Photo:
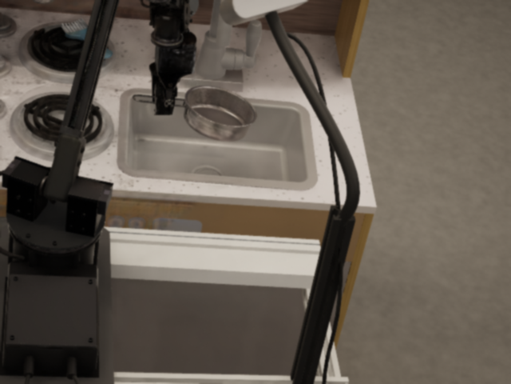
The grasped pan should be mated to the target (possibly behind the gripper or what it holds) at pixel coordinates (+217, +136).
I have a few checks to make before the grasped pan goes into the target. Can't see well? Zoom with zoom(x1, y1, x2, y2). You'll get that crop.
zoom(80, 10, 380, 310)
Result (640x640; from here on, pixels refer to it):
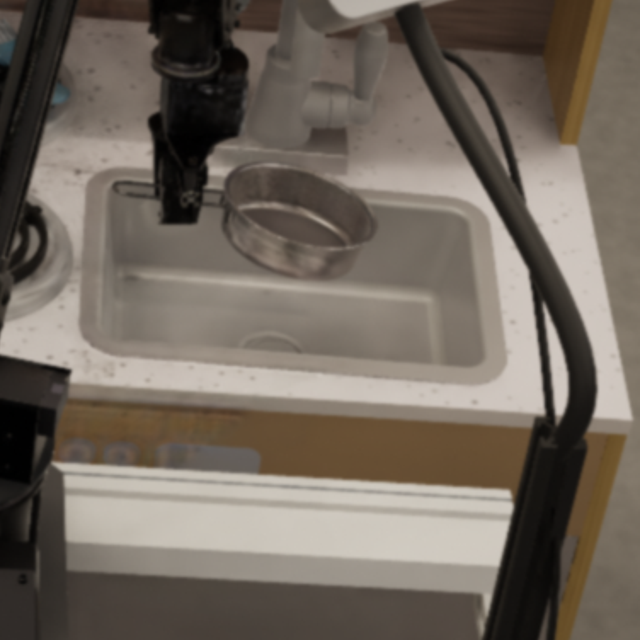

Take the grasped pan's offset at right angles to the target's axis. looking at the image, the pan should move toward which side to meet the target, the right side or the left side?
the right side

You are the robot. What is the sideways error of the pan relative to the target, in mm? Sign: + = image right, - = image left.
-5.5 mm

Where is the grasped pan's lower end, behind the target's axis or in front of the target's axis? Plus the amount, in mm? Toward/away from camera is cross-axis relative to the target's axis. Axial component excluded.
In front, 7.1 mm

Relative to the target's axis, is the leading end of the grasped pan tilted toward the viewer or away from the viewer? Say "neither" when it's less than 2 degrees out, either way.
Toward

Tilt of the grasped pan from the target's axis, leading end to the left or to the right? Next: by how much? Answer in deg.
Left, 8 degrees

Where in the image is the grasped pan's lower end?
[287, 244]

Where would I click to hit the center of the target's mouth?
[292, 270]

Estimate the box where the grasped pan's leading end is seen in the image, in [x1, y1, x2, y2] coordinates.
[221, 206, 353, 283]

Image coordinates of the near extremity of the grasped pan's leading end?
[283, 278]

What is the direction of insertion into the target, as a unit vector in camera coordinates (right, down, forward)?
[-0.15, 0.75, 0.65]

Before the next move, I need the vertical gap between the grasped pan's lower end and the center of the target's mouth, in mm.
25.1 mm

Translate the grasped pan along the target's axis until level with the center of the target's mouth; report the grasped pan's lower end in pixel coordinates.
[282, 275]
